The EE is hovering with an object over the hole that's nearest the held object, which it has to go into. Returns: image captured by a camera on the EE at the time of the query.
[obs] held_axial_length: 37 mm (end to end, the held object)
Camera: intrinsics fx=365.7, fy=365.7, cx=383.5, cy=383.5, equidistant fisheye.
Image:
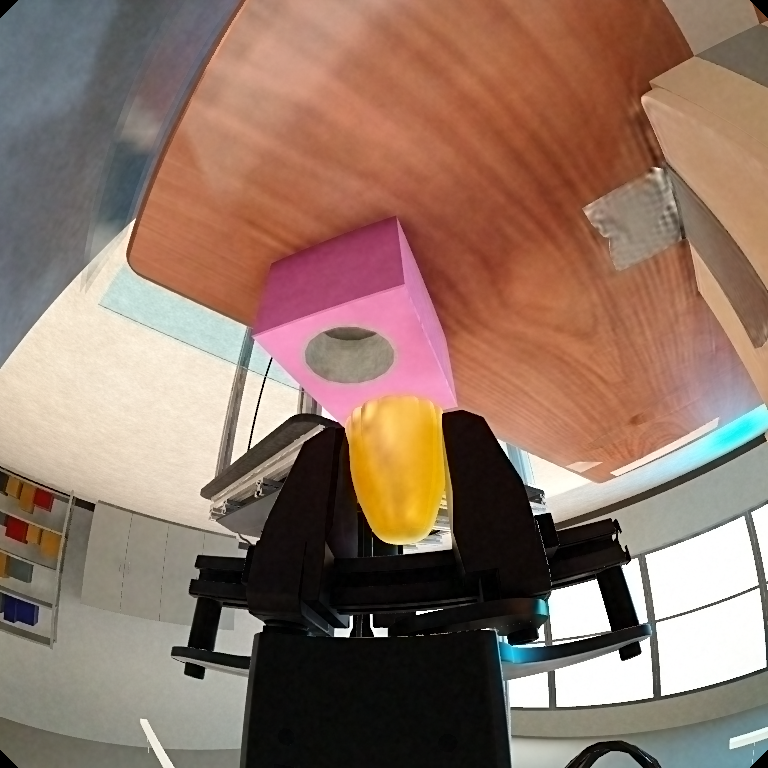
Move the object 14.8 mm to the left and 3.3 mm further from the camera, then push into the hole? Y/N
No. Swing the object's tail end 5° further from the camera, pivoting on its leading end. Then make that move, and push it straight in.
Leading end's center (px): [394, 423]
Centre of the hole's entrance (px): [348, 358]
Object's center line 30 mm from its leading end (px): [401, 517]
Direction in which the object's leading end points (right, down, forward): [-0.04, -0.77, 0.63]
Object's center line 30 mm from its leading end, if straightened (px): [400, 519]
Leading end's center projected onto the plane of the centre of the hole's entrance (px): [390, 351]
